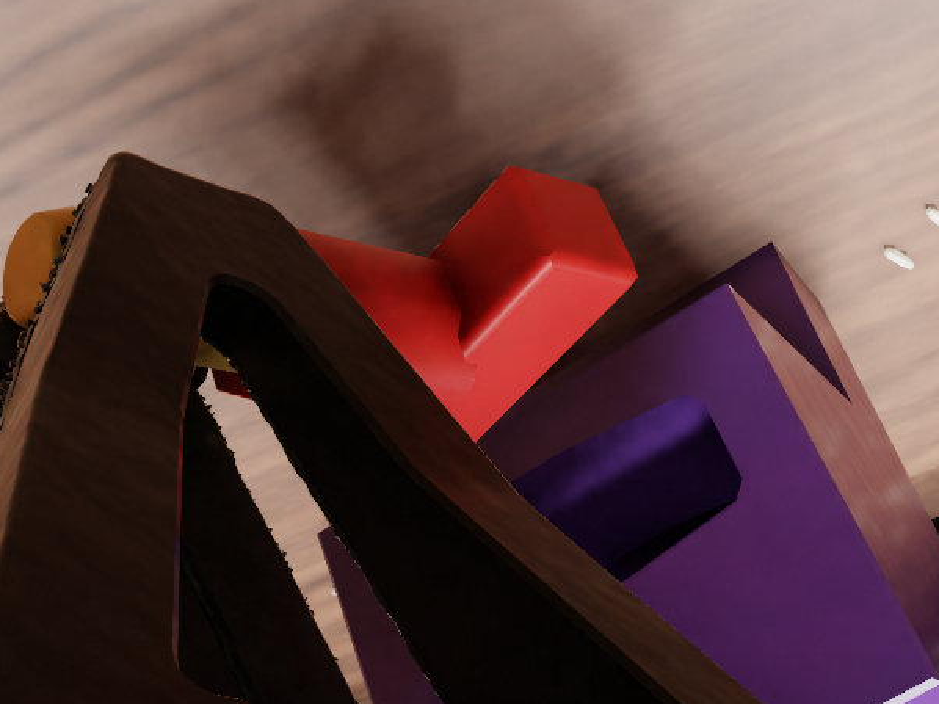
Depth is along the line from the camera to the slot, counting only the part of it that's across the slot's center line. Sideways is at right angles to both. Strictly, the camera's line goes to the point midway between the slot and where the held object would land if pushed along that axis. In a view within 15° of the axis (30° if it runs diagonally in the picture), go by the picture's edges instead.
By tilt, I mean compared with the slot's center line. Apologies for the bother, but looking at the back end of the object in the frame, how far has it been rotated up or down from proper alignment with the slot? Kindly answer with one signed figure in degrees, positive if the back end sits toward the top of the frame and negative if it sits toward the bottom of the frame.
-18°
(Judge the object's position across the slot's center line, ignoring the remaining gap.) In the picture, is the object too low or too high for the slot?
It's too high in the picture.
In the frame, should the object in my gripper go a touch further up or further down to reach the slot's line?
down
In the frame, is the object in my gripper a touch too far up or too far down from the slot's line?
up
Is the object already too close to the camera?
Yes
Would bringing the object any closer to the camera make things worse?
Yes
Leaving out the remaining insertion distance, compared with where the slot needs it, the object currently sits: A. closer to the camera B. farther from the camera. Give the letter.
A
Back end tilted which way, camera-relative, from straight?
Away from the camera.
